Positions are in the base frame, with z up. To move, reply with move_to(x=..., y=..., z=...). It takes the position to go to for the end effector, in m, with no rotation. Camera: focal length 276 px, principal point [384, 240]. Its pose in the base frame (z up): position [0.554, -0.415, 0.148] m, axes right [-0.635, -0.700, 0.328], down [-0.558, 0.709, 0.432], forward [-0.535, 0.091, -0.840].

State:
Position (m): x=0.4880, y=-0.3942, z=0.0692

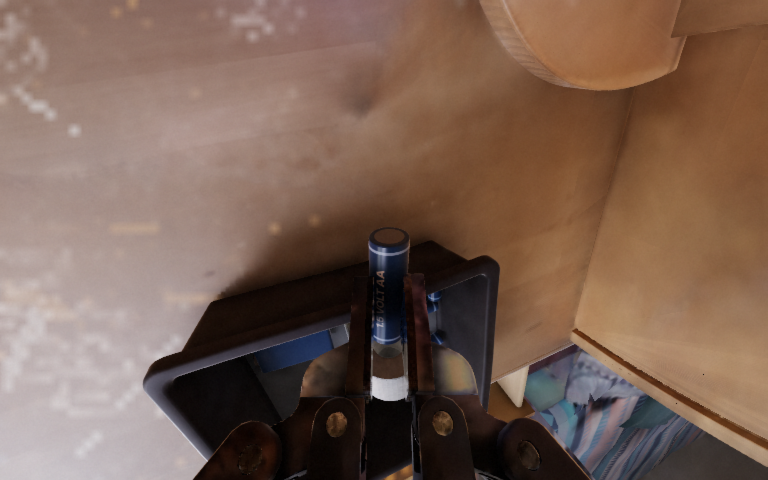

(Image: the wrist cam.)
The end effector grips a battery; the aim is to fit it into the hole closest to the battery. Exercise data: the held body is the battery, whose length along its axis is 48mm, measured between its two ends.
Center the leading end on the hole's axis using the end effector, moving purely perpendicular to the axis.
move_to(x=0.4878, y=-0.3956, z=0.0667)
